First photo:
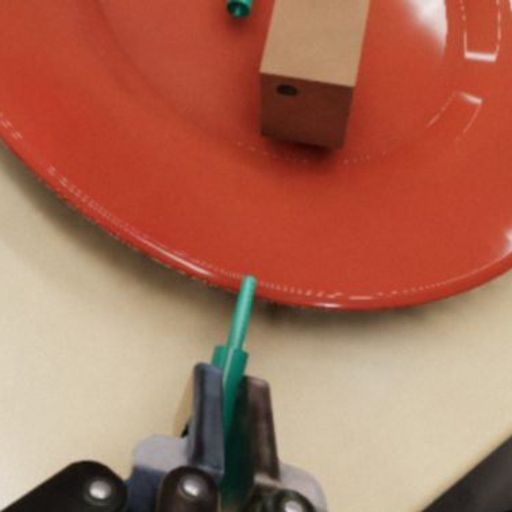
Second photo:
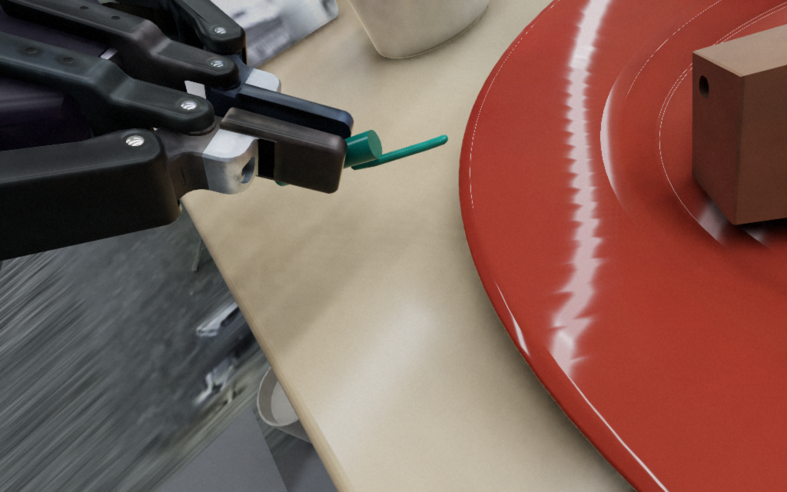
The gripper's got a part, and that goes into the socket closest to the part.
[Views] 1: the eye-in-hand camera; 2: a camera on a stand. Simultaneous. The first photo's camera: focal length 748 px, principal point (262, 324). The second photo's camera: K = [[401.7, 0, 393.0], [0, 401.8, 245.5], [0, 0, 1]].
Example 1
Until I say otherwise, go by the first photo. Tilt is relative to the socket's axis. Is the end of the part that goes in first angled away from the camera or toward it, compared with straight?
toward
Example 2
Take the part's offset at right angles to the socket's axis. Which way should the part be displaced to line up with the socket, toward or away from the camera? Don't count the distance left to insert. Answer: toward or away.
away
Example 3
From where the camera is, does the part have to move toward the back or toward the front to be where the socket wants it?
back
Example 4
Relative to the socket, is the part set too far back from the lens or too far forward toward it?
Too far forward toward the lens, 5 mm.
